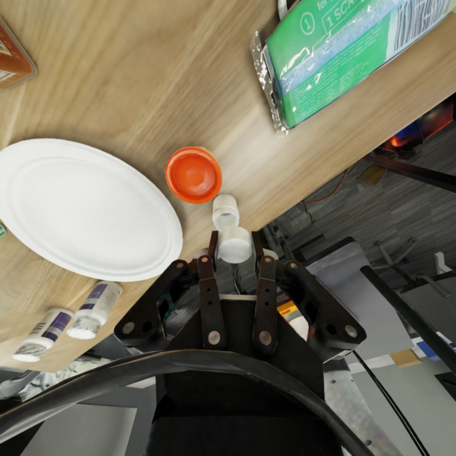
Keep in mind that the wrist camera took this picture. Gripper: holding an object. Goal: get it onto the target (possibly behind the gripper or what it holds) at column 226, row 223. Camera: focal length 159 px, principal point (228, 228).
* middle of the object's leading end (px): (234, 238)
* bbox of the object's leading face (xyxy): [219, 226, 250, 250]
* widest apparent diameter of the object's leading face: 31 px
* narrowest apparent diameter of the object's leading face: 24 px
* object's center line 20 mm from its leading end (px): (235, 252)
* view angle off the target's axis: 34 degrees
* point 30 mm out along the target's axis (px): (227, 239)
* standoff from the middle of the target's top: 26.3 mm
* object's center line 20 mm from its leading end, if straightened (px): (236, 252)
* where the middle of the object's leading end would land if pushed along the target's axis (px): (232, 224)
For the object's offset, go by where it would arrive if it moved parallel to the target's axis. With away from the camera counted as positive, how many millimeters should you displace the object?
-3.3 mm
